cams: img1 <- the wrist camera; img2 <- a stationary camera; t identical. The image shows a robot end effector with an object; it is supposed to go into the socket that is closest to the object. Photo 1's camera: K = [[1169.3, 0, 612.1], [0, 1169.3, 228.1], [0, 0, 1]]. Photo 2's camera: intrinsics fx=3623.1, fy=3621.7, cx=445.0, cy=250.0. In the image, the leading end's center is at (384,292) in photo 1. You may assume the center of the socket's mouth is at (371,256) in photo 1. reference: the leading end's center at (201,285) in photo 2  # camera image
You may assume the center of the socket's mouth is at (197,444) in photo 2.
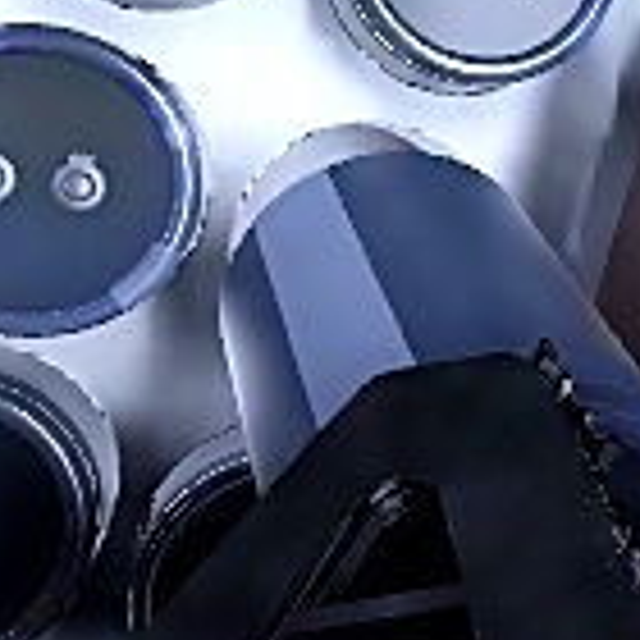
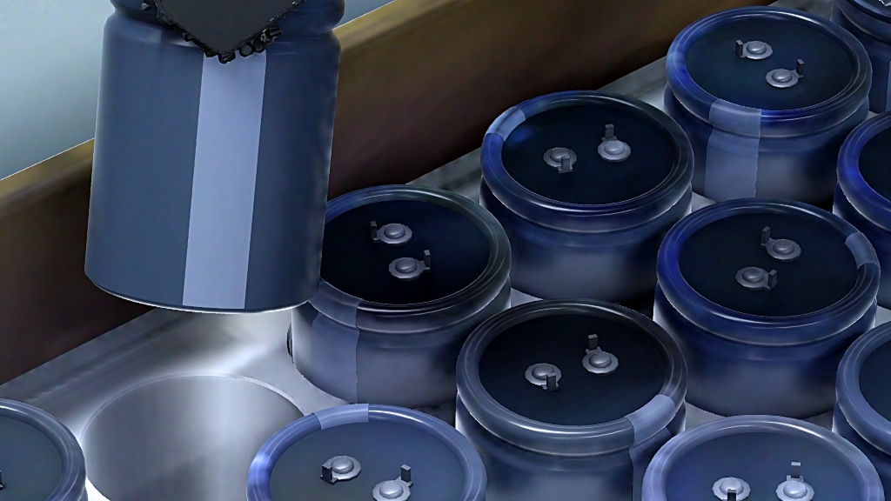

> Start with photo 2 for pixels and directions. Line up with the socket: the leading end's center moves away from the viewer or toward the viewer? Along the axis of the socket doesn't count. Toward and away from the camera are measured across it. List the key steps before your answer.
Leading end at (201,285), socket at (197,444)
Gap along the axis ≈ 33.7 mm
Pushed straight in, it lands at (209,446)
Its miss has a component of 2.6 px toward the viewer
Scale that way ≈ 3.72 px/mm
Offset = 2.6 / 3.72 = 0.7 mm
Final answer: away
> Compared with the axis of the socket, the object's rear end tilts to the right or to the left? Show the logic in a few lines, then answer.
Leading end at (201,285)
30 mm back along its center line: (216,105)
If it were straight, that would be at (193,133)
The difference has a component of 25.1 px to the right
At about 6.28 px/mm, that's 25.1 / 6.28 = 4.0 mm
Its rear end leans asin(4.0 / 30) = 8° that way, so its leading end points to the left
Final answer: right
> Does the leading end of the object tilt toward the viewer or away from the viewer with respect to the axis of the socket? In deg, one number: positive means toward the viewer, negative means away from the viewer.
23
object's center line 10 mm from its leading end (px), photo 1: (405,336)
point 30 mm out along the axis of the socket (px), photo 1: (397,282)
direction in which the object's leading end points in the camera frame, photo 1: [-0.39, -0.46, 0.80]
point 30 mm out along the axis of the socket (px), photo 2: (189,302)
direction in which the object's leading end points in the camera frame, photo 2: [-0.10, 0.97, 0.22]
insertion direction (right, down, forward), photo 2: [0.00, 0.81, 0.59]
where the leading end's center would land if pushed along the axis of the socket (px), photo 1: (357,261)
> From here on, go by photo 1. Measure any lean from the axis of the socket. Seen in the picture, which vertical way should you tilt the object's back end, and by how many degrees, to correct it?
Up, 23°
